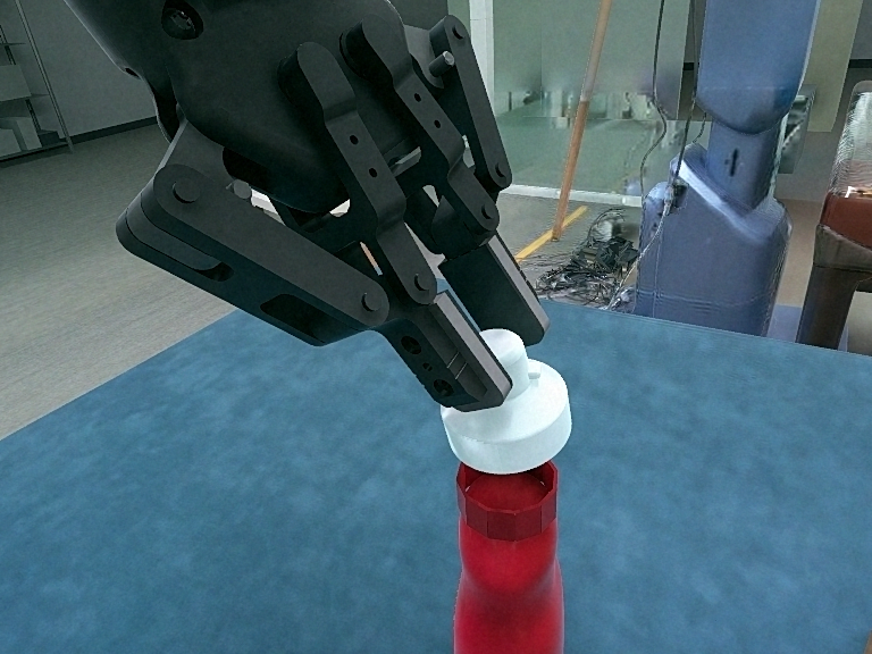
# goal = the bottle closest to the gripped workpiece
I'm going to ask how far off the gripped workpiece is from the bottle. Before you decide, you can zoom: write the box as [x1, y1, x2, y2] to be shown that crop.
[350, 280, 610, 540]
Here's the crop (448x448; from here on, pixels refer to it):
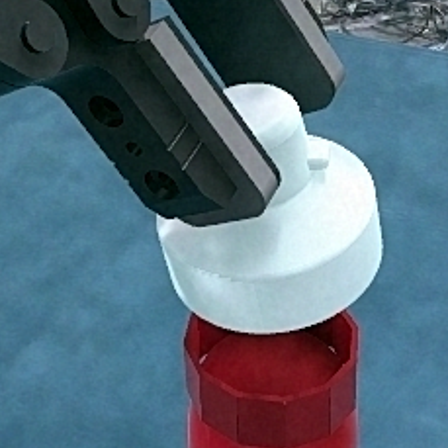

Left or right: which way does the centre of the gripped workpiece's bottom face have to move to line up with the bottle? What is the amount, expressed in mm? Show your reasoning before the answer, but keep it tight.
Bottom at (274, 254), bottle at (270, 334)
Gap along the axis ≈ 19.8 mm
Pushed straight on, it lands at (277, 329)
Its miss has a component of 6.4 px right
Scale that way ≈ 4.87 px/mm
Offset = 6.4 / 4.87 = 1.3 mm
Final answer: 1.3 mm left

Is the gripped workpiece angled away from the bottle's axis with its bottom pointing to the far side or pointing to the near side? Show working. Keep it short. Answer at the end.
Bottom at (274, 254)
30 mm back along its center line: (248, 134)
If it were straight, that would be at (270, 125)
The difference has a component of 6.8 px to the near side
At about 2.91 px/mm, that's 6.8 / 2.91 = 2.3 mm
Its upper end leans asin(2.3 / 30) = 4° that way, so its bottom points to the far side
Final answer: Far side

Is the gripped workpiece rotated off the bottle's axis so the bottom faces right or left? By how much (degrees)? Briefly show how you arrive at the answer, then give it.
Bottom at (274, 254)
30 mm back along its center line: (248, 134)
If it were straight, that would be at (270, 125)
The difference has a component of 22.7 px left
At about 5.49 px/mm, that's 22.7 / 5.49 = 4.1 mm
Its upper end leans asin(4.1 / 30) = 8° that way, so its bottom points right
Final answer: 8° right

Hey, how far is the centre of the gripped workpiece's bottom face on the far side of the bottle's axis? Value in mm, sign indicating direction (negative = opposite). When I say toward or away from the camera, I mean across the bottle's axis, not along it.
1.4

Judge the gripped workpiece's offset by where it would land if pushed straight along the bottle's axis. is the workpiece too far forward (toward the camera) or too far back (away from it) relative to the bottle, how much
too far back, 1.4 mm
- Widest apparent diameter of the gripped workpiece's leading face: 213 px
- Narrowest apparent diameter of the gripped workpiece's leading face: 147 px
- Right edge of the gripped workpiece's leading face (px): (382, 241)
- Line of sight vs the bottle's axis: 47°
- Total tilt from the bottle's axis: 9°
